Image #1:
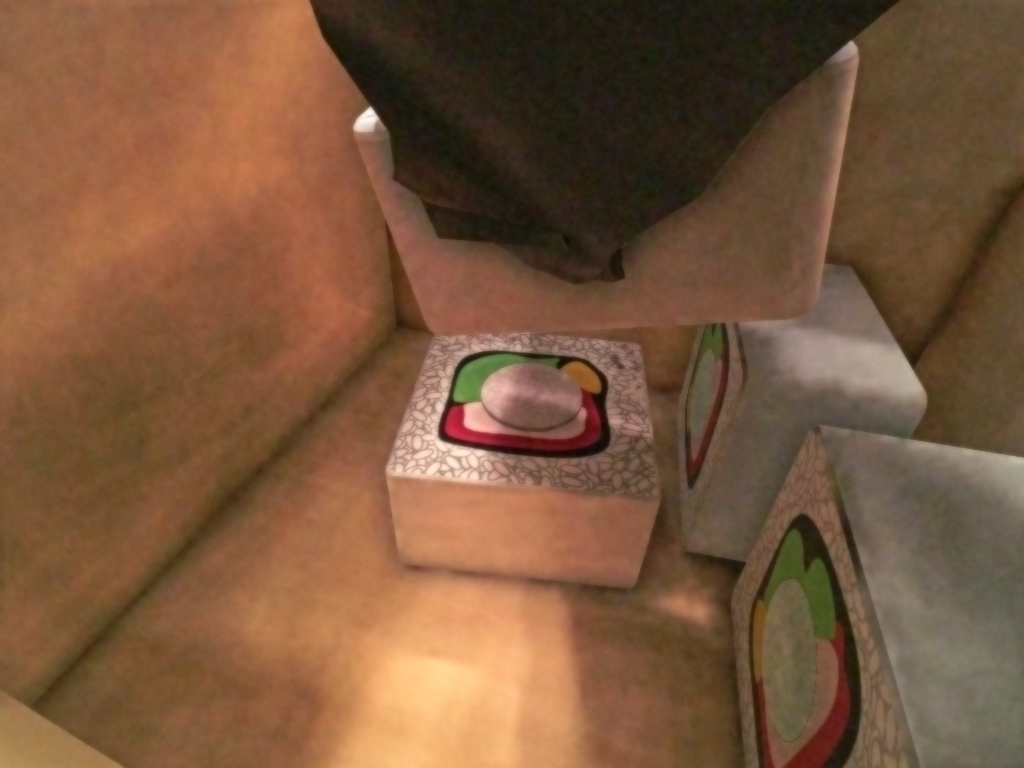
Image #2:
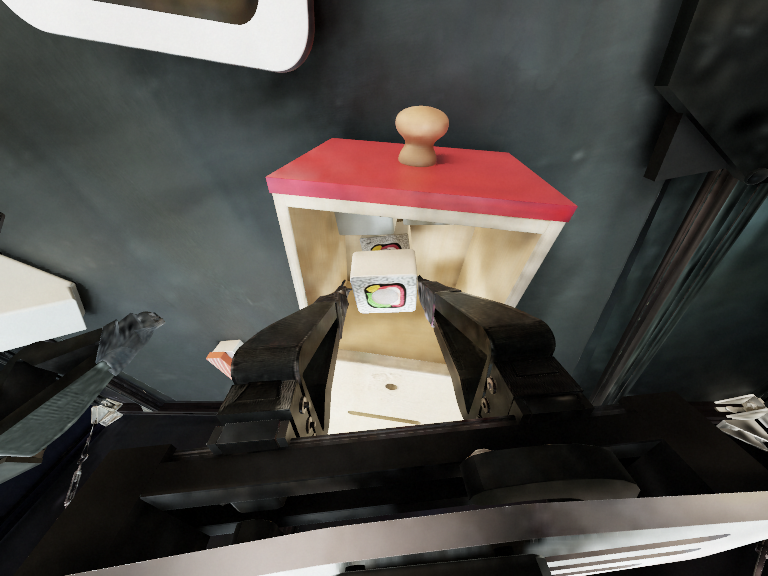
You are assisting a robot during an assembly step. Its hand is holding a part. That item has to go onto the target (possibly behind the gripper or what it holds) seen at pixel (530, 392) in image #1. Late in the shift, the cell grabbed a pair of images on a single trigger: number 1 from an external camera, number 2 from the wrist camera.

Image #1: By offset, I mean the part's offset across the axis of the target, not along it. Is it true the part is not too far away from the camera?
Yes

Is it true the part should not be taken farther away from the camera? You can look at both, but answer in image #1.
No

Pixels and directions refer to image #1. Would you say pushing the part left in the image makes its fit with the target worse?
No

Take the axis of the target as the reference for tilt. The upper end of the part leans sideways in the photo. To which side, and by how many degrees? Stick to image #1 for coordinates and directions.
Left, 14°

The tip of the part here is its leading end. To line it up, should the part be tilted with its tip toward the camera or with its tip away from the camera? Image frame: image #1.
Tilt it 5° with its tip toward the camera.

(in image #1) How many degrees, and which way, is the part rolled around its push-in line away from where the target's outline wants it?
8° clockwise.
